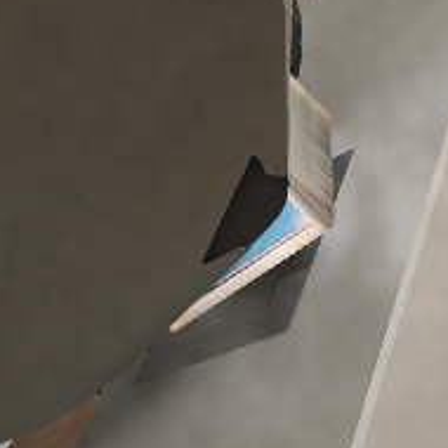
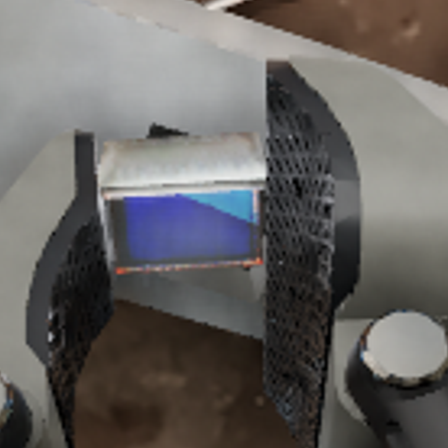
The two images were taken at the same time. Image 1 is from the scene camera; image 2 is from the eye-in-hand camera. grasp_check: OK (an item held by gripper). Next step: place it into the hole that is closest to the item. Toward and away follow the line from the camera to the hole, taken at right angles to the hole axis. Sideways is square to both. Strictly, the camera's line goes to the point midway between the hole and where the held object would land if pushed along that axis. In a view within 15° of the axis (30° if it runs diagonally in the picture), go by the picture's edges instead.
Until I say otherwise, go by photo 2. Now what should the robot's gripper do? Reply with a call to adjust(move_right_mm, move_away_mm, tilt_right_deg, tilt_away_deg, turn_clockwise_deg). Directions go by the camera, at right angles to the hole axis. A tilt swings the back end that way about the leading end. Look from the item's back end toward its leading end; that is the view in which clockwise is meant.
adjust(2.8, 3.3, 0, 3, 22)
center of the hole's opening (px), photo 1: (244, 266)
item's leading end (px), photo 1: (254, 218)
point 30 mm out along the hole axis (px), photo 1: (10, 59)
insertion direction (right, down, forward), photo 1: [0.61, 0.61, 0.50]
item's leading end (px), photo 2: (185, 202)
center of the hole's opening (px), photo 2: (206, 216)
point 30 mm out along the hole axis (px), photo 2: (216, 313)
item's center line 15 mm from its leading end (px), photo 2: (186, 240)
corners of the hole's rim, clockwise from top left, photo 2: (152, 122), (310, 172), (256, 304), (105, 259)
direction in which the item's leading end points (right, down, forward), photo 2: [0.04, -0.30, 0.95]
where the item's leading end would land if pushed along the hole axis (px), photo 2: (185, 197)
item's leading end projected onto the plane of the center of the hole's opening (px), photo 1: (269, 232)
